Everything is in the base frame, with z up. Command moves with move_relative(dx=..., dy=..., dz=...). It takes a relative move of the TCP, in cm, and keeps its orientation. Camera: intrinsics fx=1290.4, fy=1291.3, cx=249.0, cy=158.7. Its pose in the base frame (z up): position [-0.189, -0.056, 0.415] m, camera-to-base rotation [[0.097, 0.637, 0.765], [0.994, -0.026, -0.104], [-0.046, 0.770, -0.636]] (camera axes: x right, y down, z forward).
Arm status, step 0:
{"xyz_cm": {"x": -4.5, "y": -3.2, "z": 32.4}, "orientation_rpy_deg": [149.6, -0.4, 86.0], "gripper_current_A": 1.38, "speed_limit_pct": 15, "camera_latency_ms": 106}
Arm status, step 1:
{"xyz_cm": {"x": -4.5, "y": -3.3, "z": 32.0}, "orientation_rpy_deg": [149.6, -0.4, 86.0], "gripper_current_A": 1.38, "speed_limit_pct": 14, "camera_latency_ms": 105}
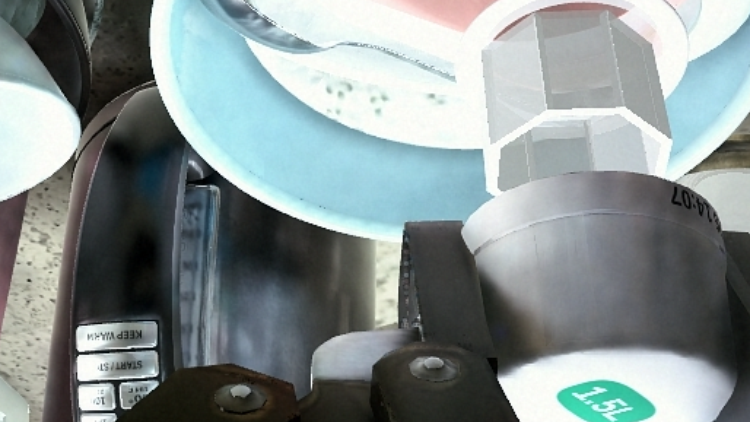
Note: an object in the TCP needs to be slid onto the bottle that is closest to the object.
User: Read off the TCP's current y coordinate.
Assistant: -3.3

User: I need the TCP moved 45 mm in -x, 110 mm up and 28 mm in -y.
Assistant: move_relative(dx=-4.5, dy=-2.8, dz=11.0)

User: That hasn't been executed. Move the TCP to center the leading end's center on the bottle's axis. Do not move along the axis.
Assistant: move_relative(dx=0.7, dy=0.1, dz=0.0)
